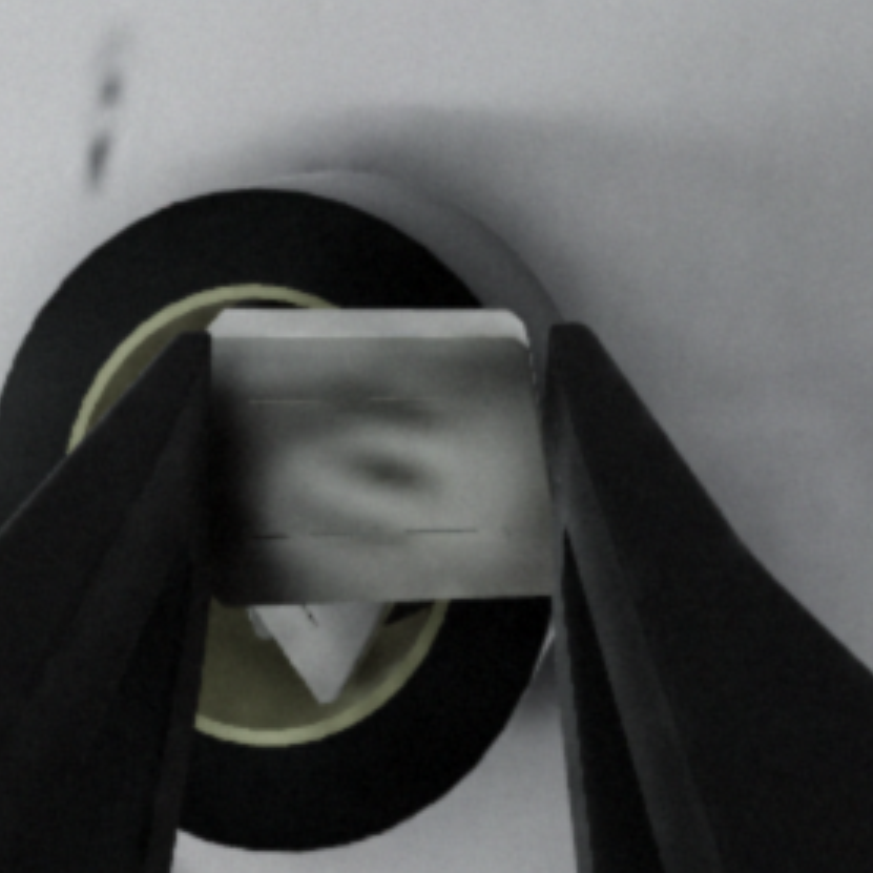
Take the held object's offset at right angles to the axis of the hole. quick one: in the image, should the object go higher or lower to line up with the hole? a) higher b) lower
b
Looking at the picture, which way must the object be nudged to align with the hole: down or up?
Down
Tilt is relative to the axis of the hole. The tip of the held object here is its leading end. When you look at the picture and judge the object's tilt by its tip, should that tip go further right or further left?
The tip should go further right.
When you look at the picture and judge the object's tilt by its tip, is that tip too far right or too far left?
The tip is too far left.
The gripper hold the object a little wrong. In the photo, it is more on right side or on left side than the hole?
Right side
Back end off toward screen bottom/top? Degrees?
Toward screen bottom, 2.8°
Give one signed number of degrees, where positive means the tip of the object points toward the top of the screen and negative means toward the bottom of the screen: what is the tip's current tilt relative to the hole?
2.8
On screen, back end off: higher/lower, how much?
Lower, 2.8°
